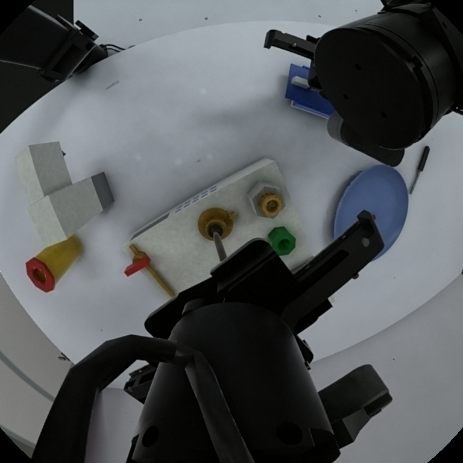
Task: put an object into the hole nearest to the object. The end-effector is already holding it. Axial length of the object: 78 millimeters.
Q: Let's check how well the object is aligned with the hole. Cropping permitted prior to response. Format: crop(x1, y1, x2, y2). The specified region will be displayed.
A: crop(160, 170, 260, 270)
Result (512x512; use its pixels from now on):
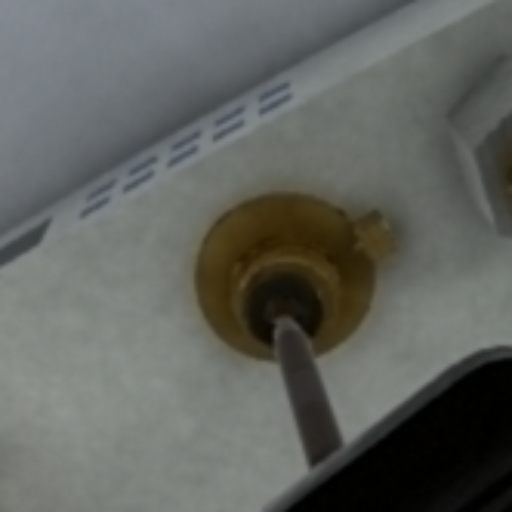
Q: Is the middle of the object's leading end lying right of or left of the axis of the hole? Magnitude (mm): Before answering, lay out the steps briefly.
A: Leading end at [284, 322], hole at [283, 316]
Gap along the axis ≈ 2.4 mm
Pushed straight in, it lands at [284, 318]
Its miss has a component of 0.2 px right
Scale that way ≈ 4.45 px/mm
Offset = 0.2 / 4.45 = 0.0 mm
Answer: 0.0 mm
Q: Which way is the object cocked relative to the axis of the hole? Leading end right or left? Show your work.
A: Leading end at [284, 322]
50 mm back along its center line: [322, 444]
If it were straight, that would be at [293, 438]
The difference has a component of 28.8 px right
At about 5.5 px/mm, that's 28.8 / 5.5 = 5.2 mm
Its back end leans asin(5.2 / 50) = 6° that way, so its leading end points left
Answer: left
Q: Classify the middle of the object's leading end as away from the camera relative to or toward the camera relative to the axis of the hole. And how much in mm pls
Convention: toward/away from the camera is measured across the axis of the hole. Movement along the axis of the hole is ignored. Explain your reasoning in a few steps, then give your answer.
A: Leading end at [284, 322], hole at [283, 316]
Gap along the axis ≈ 2.4 mm
Pushed straight in, it lands at [284, 318]
Its miss has a component of 2.1 px away from the camera
Scale that way ≈ 4.05 px/mm
Offset = 2.1 / 4.05 = 0.5 mm
Answer: 0.5 mm away
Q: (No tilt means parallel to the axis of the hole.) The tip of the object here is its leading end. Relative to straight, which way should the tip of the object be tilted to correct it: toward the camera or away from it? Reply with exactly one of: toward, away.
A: away
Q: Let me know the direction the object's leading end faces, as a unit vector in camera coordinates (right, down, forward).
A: [-0.21, -0.44, 0.88]
